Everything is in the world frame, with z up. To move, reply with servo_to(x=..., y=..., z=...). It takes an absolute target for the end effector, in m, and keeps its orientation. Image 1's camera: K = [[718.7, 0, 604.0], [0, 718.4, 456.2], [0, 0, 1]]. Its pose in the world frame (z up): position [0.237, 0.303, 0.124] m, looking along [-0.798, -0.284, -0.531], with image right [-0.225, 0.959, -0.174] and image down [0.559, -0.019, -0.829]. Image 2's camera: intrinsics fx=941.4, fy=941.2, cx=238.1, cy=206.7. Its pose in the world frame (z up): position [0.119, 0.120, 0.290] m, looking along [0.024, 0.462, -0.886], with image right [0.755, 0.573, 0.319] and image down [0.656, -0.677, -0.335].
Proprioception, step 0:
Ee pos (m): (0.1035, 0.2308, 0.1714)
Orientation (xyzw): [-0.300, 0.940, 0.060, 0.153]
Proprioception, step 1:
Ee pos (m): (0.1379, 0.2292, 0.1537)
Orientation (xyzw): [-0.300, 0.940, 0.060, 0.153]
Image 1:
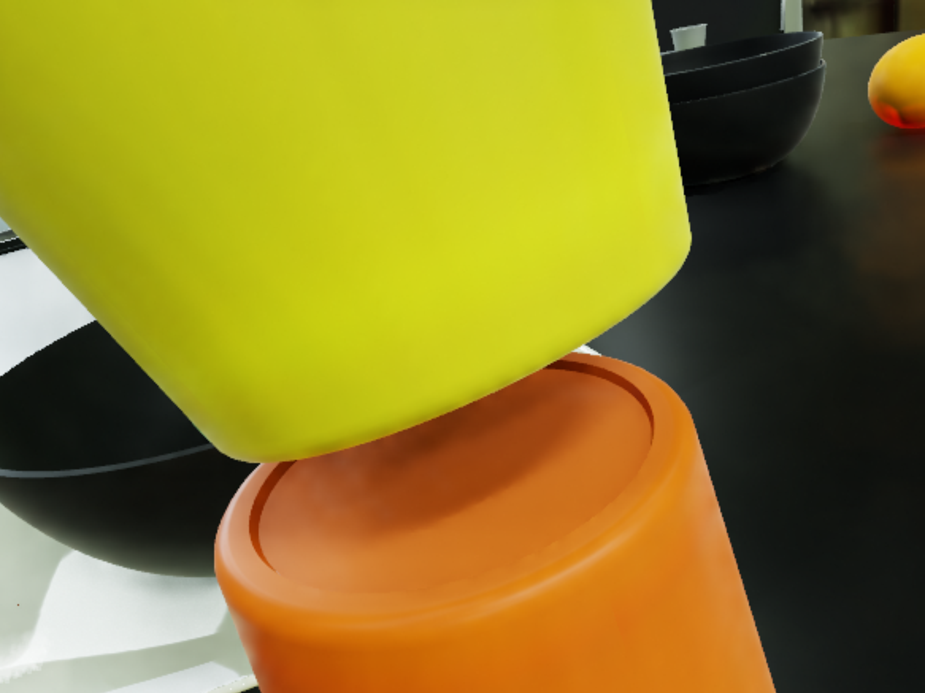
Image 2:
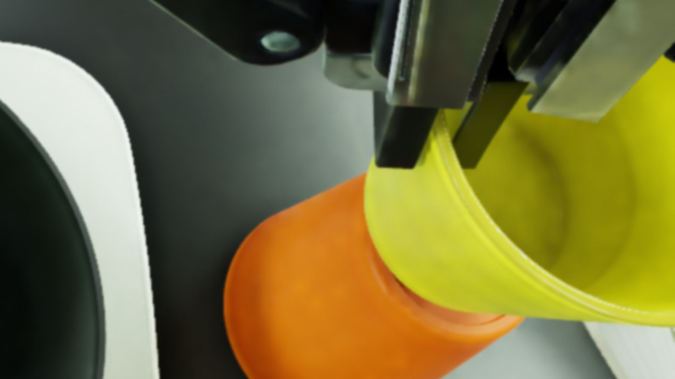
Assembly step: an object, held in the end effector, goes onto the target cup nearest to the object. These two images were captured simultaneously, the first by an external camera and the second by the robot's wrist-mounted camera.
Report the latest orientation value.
[-0.300, 0.940, 0.060, 0.153]

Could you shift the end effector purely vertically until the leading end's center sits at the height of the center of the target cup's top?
servo_to(x=0.1379, y=0.2292, z=0.1426)
